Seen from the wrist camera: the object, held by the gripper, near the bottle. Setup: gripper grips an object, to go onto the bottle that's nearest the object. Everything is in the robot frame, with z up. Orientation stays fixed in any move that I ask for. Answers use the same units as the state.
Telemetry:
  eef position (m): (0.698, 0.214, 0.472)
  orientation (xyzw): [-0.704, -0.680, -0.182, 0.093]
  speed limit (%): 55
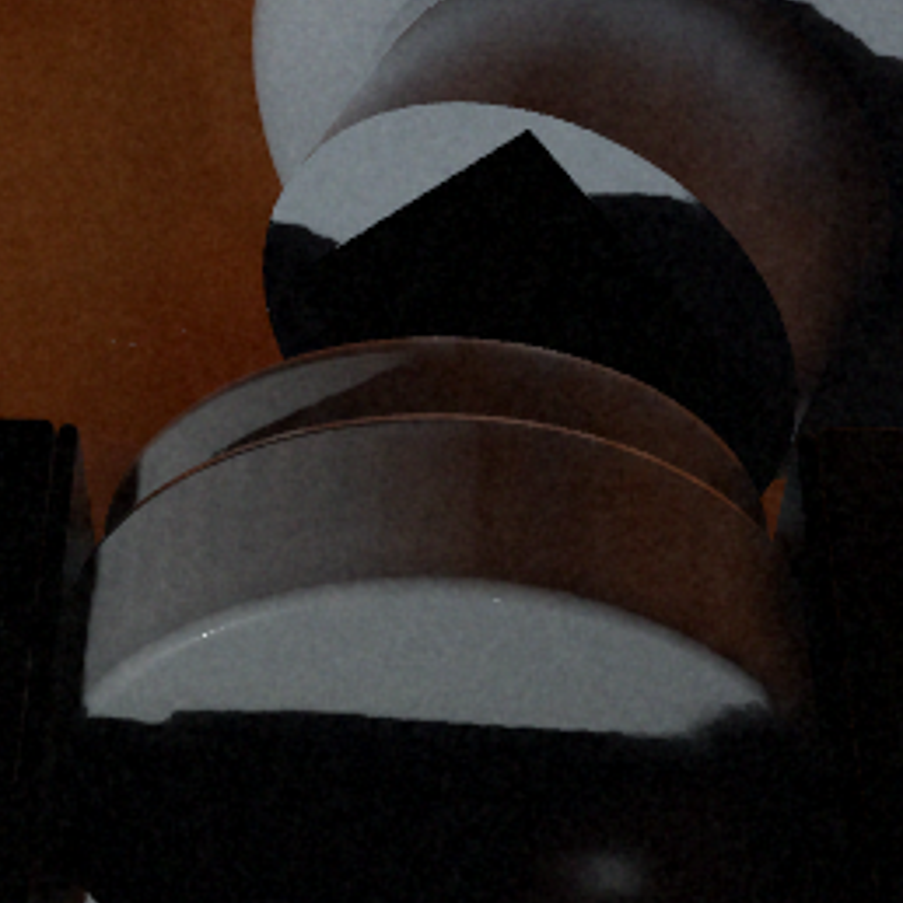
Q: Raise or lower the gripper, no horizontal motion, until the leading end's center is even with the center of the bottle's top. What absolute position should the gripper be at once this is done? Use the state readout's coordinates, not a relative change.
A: (0.698, 0.214, 0.460)
